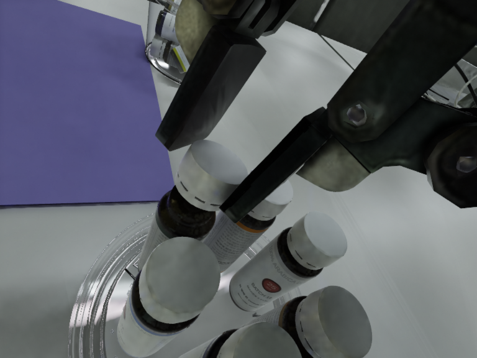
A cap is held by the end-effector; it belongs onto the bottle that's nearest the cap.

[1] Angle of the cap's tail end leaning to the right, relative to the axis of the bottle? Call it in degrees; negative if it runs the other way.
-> 4
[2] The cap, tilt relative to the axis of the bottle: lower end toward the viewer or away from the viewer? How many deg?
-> Toward, 12°
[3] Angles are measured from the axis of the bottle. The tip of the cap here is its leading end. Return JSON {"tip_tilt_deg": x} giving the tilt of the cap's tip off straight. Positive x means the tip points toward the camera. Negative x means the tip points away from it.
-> {"tip_tilt_deg": 12}
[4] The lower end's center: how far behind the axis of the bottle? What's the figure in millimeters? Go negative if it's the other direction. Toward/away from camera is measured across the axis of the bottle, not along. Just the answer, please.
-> -1.8
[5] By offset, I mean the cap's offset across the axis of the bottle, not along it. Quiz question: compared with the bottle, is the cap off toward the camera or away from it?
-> Toward it
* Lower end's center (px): [202, 188]
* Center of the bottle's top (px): [194, 198]
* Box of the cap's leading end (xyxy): [174, 167, 228, 211]
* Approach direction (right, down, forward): [-0.40, 0.61, 0.68]
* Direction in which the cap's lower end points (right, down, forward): [-0.51, 0.69, 0.51]
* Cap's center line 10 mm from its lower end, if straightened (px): [212, 170]
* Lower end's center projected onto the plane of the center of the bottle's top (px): [195, 202]
